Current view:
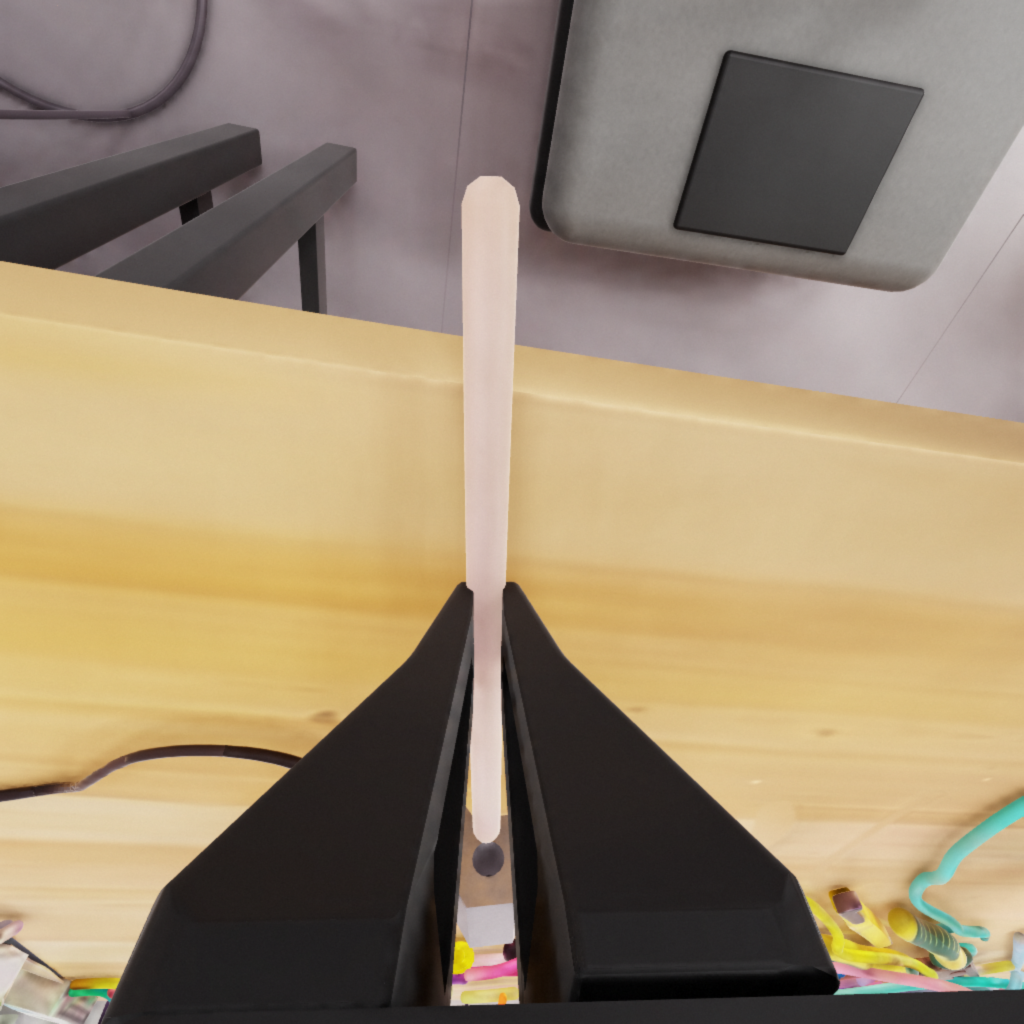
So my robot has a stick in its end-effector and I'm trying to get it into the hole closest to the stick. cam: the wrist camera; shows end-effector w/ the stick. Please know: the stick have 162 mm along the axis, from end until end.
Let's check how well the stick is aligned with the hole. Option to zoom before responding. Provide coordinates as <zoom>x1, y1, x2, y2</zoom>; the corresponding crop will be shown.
<zoom>420, 780, 540, 900</zoom>
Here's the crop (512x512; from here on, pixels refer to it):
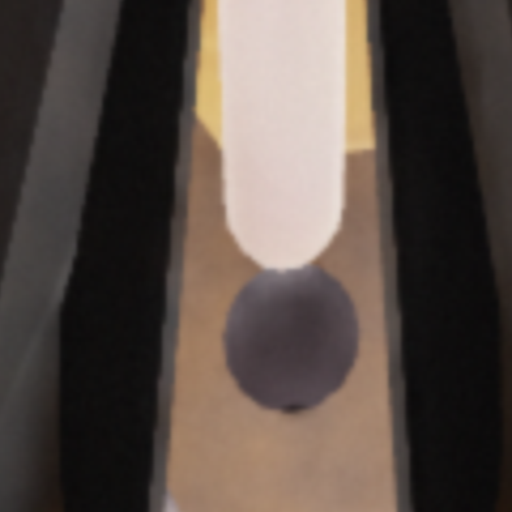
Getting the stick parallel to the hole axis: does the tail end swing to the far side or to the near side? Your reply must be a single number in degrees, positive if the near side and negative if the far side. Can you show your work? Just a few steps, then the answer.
Leading end at (283, 231)
20 mm back along its center line: (285, 64)
If it were straight, that would be at (281, 101)
The difference has a component of 37.8 px to the far side
At about 16.53 px/mm, that's 37.8 / 16.53 = 2.3 mm
Its tail end leans asin(2.3 / 20) = 7° that way, so its leading end points to the near side
So: 7
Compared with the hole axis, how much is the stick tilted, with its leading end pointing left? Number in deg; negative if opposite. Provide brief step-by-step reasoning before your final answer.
Leading end at (283, 231)
20 mm back along its center line: (285, 64)
If it were straight, that would be at (281, 101)
The difference has a component of 3.8 px right
At about 16.05 px/mm, that's 3.8 / 16.05 = 0.2 mm
Its tail end leans asin(0.2 / 20) = 1° that way, so its leading end points left
So: 1
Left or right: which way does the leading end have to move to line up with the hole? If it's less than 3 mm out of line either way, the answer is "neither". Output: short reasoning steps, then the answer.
Leading end at (283, 231), hole at (291, 335)
Gap along the axis ≈ 11.5 mm
Pushed straight in, it lands at (284, 297)
Its miss has a component of 6.0 px left
Scale that way ≈ 14.3 px/mm
Offset = 6.0 / 14.3 = 0.4 mm
So: neither
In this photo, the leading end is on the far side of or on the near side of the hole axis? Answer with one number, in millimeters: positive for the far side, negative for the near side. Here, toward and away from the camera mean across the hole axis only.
2.4
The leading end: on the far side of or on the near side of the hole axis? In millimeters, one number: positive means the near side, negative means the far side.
-2.4
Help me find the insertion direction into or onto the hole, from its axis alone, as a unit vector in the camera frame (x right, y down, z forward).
[-0.02, 0.77, 0.64]
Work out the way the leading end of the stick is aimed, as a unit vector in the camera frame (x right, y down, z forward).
[-0.03, 0.84, 0.54]
